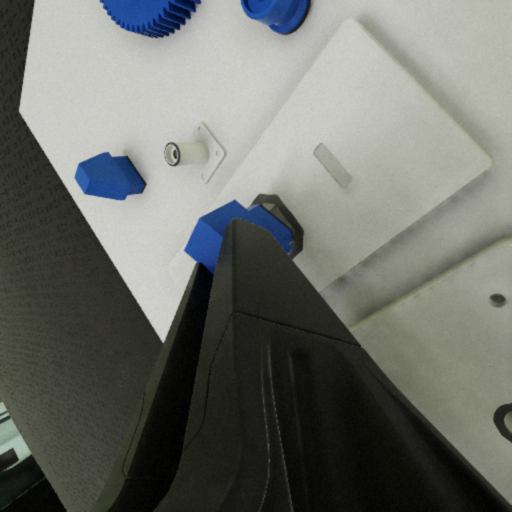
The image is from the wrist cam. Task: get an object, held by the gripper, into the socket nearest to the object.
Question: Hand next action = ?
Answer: Swing the object's rear end 10° toward the top of the picture and 4° to the far side, pivoting on its leading end. Shift the object 3 mm to the far side. Then guide it straight in.
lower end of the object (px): (270, 226)
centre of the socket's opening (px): (275, 226)
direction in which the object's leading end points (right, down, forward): [0.48, -0.40, 0.78]
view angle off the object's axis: 34°
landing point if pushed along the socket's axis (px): (283, 221)
